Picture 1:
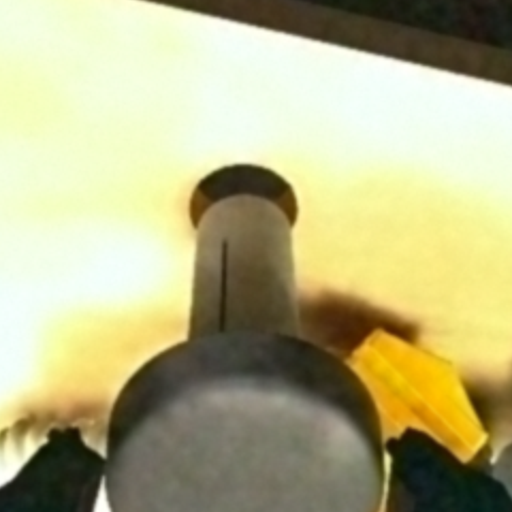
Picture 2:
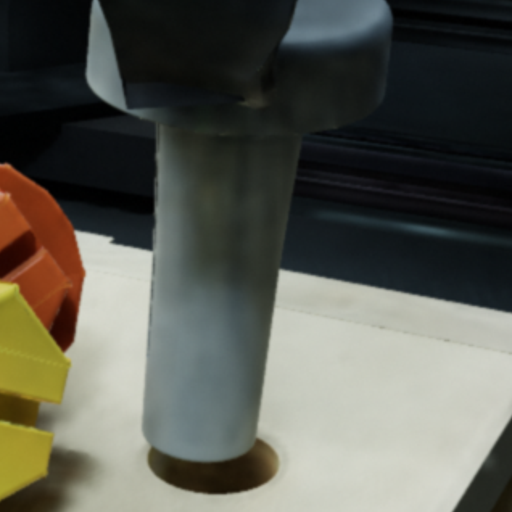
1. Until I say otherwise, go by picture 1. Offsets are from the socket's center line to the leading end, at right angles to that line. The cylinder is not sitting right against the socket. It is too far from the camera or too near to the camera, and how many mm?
Too far from the camera, by 1.9 mm.
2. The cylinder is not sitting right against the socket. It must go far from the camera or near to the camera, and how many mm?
Near to the camera, by 1.9 mm.
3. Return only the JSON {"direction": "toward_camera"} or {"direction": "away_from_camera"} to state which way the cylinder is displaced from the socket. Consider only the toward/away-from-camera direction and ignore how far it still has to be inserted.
{"direction": "away_from_camera"}
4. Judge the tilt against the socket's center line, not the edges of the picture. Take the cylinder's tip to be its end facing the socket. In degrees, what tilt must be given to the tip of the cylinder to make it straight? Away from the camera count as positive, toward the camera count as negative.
-3°
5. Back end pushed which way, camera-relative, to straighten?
Away from the camera.
